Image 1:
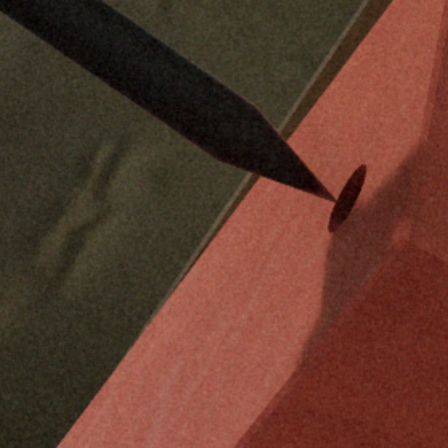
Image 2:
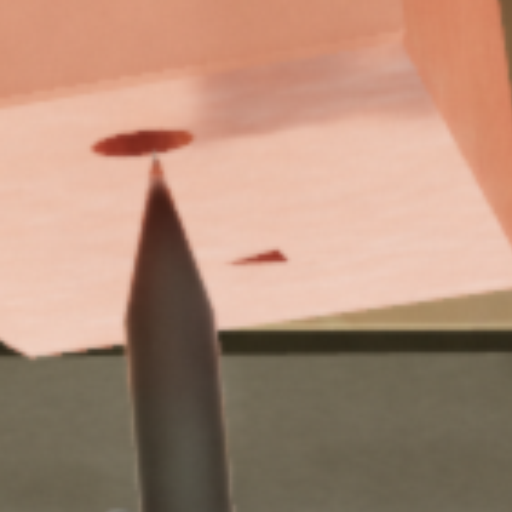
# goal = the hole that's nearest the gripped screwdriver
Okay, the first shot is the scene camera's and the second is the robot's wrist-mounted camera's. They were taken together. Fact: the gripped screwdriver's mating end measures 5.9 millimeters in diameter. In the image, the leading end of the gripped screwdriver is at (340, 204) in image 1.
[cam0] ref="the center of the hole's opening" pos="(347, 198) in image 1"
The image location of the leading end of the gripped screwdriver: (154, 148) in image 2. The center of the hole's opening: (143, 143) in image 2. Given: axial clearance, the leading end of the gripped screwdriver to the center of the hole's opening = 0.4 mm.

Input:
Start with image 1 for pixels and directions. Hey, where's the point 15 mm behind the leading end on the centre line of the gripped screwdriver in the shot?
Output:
(208, 114)
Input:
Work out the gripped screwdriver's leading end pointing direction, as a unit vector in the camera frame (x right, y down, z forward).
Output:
[0.80, 0.53, 0.29]
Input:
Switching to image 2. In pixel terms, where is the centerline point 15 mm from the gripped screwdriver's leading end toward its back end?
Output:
(174, 361)
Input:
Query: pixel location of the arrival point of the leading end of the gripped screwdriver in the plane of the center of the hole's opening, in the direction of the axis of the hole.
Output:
(153, 143)
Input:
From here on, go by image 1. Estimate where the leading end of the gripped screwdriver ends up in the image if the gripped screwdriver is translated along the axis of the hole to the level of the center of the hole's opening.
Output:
(343, 206)
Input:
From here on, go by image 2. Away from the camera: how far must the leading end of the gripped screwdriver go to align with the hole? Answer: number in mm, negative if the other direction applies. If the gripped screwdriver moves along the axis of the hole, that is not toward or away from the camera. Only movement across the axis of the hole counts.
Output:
-0.3
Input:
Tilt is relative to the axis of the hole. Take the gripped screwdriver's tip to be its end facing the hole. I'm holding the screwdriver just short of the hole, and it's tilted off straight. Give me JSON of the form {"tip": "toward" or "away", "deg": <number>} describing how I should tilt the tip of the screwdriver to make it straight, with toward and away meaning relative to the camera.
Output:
{"tip": "toward", "deg": 9}
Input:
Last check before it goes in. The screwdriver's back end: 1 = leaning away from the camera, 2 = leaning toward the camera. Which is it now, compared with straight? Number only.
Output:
2
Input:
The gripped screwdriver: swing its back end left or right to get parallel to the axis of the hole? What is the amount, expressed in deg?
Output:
1 degree right
